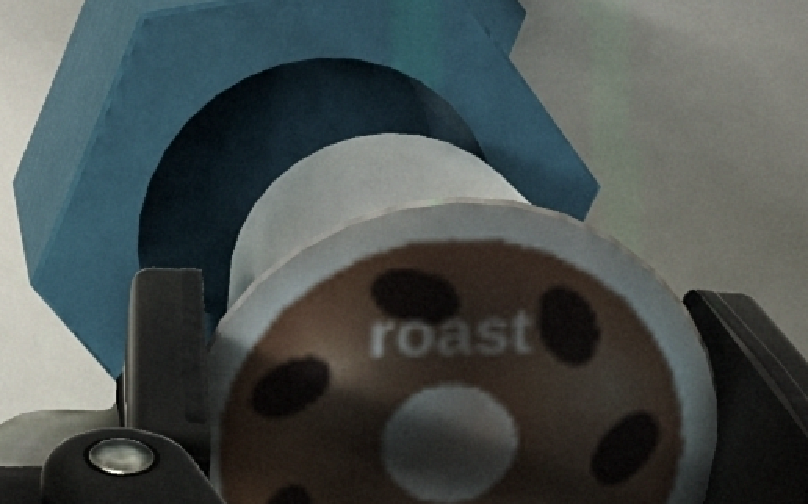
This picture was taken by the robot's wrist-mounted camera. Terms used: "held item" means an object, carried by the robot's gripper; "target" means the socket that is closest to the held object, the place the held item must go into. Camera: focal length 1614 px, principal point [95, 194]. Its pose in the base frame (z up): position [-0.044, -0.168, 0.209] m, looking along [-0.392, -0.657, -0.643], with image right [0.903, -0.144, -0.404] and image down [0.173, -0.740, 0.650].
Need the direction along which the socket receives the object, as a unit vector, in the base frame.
[-0.52, -0.38, -0.77]
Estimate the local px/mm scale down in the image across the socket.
7.7
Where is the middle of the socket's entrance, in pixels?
[319, 237]
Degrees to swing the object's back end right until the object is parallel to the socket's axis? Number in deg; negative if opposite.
7.2
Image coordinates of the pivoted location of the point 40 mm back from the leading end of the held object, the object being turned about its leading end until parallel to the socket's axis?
[492, 421]
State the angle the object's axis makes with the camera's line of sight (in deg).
24.1 degrees
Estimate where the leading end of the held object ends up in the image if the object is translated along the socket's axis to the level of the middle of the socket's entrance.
[373, 264]
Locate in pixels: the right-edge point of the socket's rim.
[497, 230]
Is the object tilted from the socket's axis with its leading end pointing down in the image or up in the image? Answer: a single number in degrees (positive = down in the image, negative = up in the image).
-1.6
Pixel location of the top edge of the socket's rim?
[327, 57]
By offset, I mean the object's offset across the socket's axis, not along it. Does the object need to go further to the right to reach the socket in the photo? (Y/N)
N
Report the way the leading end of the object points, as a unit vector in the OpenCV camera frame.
[0.02, -0.34, 0.94]
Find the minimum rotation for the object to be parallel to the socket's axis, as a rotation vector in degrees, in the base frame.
[-2, 7, -2]
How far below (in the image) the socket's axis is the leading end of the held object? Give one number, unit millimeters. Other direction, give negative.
4
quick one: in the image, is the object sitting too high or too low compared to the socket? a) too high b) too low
b
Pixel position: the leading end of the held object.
[382, 275]
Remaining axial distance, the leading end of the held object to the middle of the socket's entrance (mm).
4 mm
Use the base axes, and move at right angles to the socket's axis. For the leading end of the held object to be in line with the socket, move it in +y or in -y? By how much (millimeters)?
+y, 5 mm
